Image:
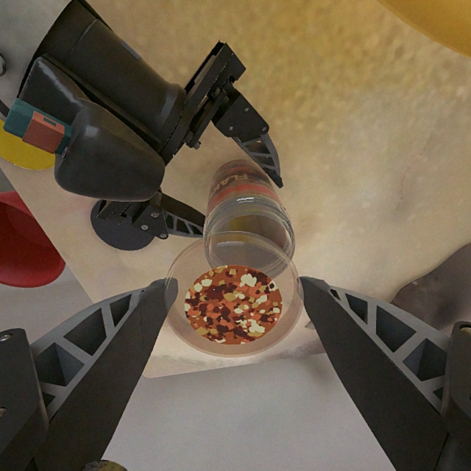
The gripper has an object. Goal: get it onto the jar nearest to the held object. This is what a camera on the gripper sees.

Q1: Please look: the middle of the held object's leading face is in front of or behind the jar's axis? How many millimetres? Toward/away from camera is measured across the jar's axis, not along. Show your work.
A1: Leading end at (233, 291), jar at (250, 252)
Gap along the axis ≈ 38.1 mm
Pushed straight on, it lands at (231, 249)
Its miss has a component of 5.3 px toward the viewer
Scale that way ≈ 1.29 px/mm
Offset = 5.3 / 1.29 = 4.1 mm
Answer: 4.1 mm in front
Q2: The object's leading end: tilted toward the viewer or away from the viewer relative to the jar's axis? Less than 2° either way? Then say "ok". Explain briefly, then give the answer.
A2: Leading end at (233, 291)
10 mm back along its center line: (233, 304)
If it were straight, that would be at (233, 307)
The difference has a component of 2.1 px toward the viewer
At about 1.55 px/mm, that's 2.1 / 1.55 = 1.4 mm
Its back end leans asin(1.4 / 10) = 8° that way, so its leading end points away from the viewer
Answer: Away
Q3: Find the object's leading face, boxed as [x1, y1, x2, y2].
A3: [166, 230, 299, 341]
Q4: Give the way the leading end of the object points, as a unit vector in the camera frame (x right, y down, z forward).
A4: [-0.03, -0.38, 0.92]
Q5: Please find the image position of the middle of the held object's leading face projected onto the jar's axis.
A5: (257, 295)
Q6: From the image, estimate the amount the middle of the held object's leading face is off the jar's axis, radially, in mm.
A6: 12.8
